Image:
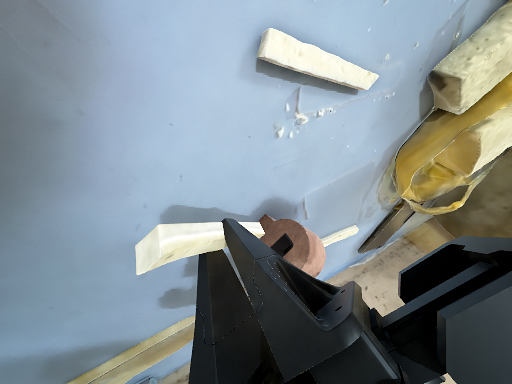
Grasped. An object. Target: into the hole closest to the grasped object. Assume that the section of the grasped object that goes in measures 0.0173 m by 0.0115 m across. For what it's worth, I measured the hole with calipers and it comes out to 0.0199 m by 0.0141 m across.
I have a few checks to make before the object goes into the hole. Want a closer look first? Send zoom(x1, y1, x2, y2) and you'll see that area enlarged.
zoom(180, 180, 300, 300)
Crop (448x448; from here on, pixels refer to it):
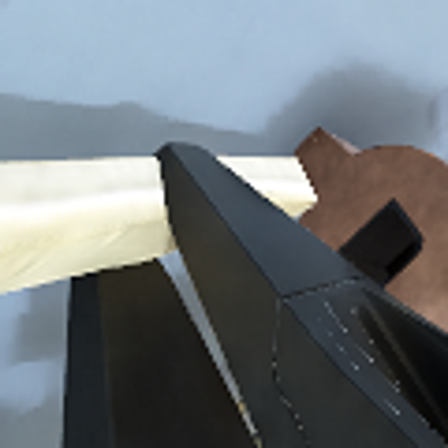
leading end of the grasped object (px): (282, 196)
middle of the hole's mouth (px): (379, 250)
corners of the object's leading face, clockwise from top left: (245, 191), (297, 156), (322, 201), (268, 236)
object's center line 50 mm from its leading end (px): (154, 214)
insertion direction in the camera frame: [0.59, 0.39, 0.70]
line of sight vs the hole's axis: 31°
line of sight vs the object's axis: 25°
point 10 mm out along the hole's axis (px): (359, 242)
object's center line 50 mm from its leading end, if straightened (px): (117, 128)
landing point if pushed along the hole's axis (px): (363, 229)
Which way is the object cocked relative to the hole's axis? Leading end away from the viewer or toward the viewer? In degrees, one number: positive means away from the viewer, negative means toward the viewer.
17
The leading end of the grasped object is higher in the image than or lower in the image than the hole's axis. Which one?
higher
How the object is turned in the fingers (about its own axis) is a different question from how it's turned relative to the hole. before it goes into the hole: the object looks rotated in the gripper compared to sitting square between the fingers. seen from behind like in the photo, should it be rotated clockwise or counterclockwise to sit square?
counterclockwise
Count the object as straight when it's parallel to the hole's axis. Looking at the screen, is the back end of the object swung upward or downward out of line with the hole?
downward
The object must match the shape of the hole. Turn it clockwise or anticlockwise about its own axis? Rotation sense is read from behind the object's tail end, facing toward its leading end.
anticlockwise
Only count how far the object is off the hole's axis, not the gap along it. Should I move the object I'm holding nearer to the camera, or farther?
I should move it nearer.
